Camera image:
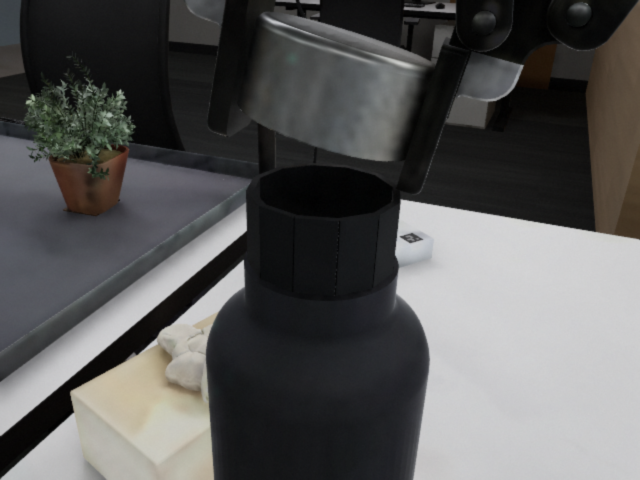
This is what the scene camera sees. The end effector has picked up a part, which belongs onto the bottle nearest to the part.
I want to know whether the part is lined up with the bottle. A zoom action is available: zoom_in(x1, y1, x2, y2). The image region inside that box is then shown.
zoom_in(210, 0, 470, 260)
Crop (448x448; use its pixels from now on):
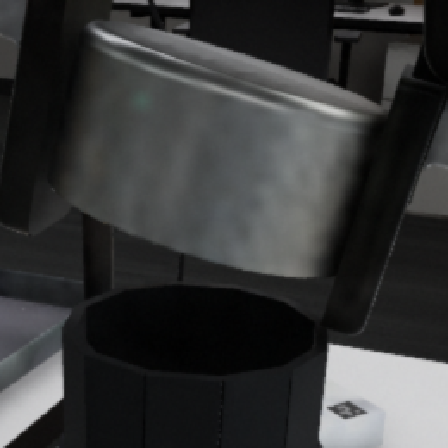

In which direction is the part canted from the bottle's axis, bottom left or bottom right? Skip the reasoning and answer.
left

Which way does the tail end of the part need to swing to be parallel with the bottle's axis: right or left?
left

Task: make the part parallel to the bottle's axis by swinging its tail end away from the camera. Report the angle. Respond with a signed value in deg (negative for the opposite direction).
-2

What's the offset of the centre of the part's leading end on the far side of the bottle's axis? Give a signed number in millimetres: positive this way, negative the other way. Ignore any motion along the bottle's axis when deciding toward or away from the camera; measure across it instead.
3.8

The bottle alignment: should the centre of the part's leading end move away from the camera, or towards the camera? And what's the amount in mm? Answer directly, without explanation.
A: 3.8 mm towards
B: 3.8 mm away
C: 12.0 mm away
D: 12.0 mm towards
A
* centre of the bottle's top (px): (197, 324)
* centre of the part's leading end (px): (200, 217)
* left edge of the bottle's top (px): (63, 319)
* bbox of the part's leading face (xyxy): [46, 165, 348, 278]
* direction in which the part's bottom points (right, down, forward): [-0.28, 0.88, 0.40]
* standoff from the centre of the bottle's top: 16.8 mm
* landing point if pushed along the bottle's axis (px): (196, 315)
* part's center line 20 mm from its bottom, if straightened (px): (204, 88)
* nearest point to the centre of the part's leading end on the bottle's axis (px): (200, 224)
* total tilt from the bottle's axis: 15°
